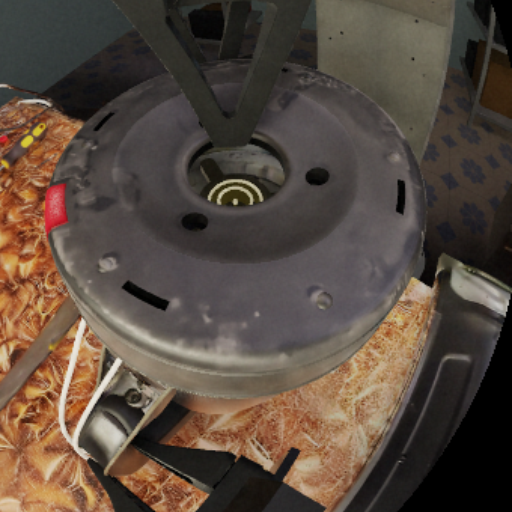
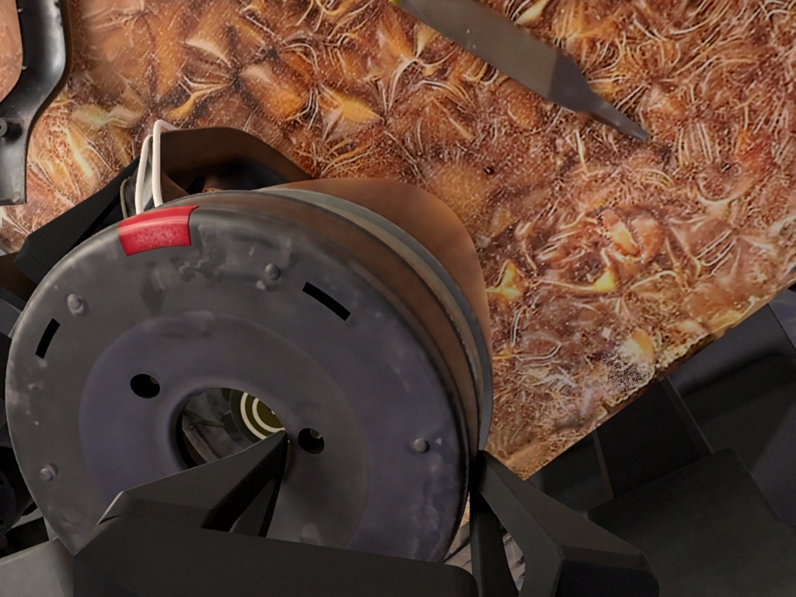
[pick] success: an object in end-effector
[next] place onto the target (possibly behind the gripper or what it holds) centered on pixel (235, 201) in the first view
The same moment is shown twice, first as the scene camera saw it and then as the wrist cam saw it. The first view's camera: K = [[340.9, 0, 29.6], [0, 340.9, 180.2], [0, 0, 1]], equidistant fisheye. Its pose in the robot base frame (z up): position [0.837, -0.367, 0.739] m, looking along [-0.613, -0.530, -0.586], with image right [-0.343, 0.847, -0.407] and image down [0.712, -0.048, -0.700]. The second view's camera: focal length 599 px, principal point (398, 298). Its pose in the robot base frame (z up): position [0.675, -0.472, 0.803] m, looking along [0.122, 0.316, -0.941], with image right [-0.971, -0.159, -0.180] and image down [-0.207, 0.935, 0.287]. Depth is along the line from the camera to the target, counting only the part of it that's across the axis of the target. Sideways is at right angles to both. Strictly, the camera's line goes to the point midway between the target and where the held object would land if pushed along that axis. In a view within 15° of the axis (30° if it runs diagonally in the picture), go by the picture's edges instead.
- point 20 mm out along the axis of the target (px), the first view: (235, 167)
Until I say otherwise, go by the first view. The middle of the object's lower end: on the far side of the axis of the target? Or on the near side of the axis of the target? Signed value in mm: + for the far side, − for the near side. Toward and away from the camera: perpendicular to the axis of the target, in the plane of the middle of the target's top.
-5
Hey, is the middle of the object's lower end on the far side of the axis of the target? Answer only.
no
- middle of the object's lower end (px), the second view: (258, 412)
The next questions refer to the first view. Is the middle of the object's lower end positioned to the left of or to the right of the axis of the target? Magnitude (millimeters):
right, 1 mm
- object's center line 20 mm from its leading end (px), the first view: (236, 169)
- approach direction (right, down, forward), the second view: [0.18, -0.29, 0.94]
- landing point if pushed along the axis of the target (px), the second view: (261, 408)
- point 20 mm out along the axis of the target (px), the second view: (251, 439)
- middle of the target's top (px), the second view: (274, 410)
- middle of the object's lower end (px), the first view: (236, 205)
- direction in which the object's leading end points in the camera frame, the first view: [0.41, 0.70, 0.58]
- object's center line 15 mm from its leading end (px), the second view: (240, 433)
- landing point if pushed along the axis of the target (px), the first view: (236, 210)
